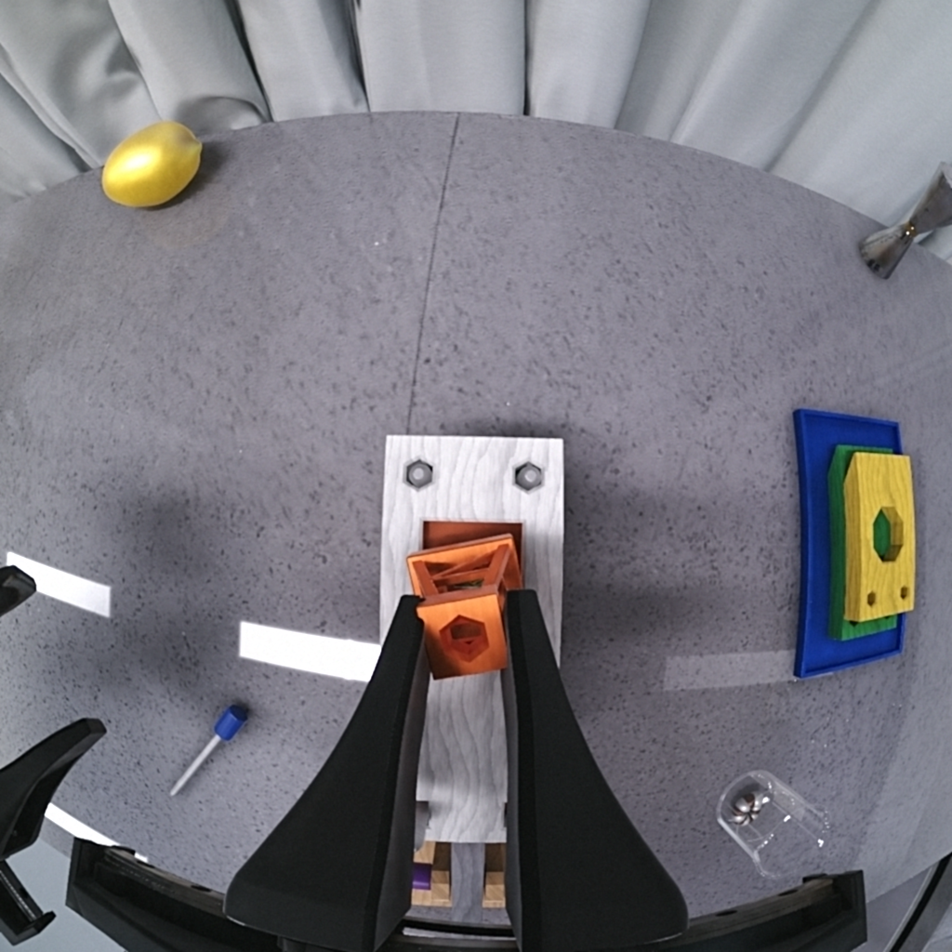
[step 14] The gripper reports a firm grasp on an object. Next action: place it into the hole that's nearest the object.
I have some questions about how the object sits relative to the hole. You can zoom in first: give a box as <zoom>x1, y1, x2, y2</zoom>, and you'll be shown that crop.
<zoom>310, 460, 590, 740</zoom>
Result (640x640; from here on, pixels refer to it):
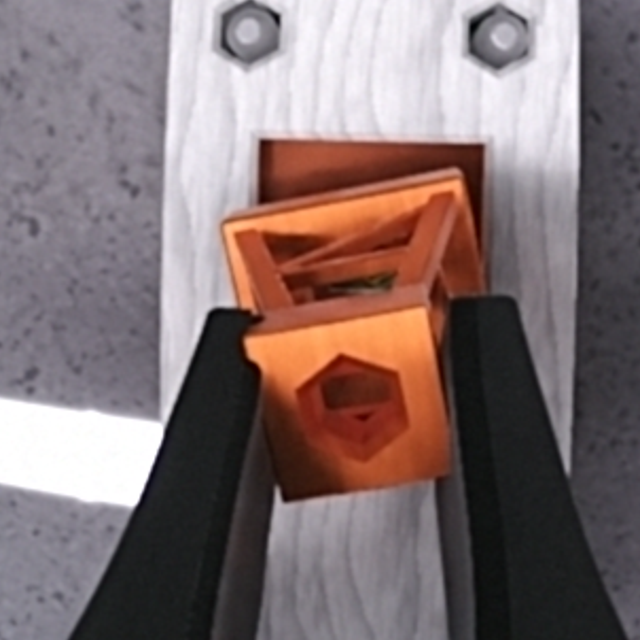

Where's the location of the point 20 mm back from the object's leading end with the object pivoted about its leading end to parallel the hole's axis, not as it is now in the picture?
[364, 321]

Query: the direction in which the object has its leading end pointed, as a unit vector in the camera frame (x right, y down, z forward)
[0.02, 0.01, 1.00]

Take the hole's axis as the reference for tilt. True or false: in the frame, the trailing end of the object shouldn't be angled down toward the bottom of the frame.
True

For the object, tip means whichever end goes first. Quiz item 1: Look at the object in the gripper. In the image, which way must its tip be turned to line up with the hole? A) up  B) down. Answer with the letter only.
B

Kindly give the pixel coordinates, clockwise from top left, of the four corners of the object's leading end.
[228, 210], [459, 166], [501, 388], [277, 428]

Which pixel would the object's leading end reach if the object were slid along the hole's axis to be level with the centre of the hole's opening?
[366, 298]

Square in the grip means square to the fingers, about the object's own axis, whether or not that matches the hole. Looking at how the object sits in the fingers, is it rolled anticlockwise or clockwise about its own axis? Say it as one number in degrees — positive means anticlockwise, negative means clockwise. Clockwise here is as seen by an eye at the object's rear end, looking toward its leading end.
12

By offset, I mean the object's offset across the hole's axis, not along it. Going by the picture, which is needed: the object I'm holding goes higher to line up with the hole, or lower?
higher

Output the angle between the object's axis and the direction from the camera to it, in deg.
14

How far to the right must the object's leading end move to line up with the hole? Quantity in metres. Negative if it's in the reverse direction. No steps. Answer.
0.0003

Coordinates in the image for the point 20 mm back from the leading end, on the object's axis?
[360, 345]

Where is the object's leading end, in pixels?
[366, 302]

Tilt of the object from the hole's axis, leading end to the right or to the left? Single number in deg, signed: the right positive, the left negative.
1

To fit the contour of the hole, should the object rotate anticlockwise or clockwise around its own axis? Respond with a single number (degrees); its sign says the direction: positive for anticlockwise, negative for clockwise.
-12

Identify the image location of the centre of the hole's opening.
[369, 255]
